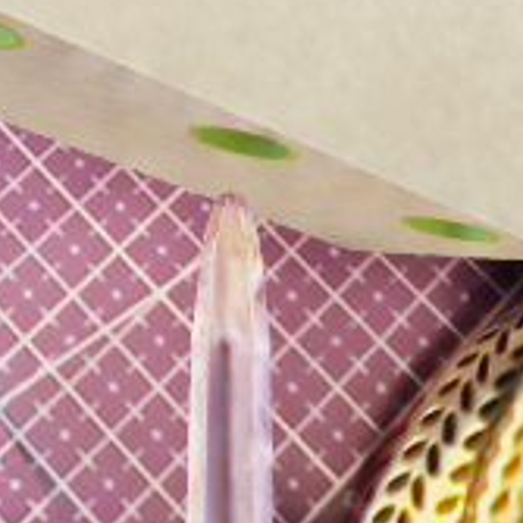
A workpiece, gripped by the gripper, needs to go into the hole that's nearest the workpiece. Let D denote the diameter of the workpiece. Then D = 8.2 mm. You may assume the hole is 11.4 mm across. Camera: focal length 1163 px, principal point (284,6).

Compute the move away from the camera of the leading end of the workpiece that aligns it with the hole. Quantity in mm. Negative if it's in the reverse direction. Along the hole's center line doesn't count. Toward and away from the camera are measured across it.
0.0

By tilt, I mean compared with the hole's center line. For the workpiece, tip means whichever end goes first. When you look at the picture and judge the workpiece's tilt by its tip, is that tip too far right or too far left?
The tip is too far left.

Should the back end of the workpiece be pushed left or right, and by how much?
Left, 11.2°

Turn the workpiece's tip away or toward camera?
toward

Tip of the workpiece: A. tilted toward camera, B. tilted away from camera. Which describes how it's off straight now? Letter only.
B
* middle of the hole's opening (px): (243,143)
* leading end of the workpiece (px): (231,192)
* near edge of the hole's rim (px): (245,132)
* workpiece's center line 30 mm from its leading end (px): (230,456)
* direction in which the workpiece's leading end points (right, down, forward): [-0.03, -0.76, 0.65]
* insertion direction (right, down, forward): [0.21, -0.92, 0.33]
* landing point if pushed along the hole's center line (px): (243,143)
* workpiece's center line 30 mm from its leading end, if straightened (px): (167,466)
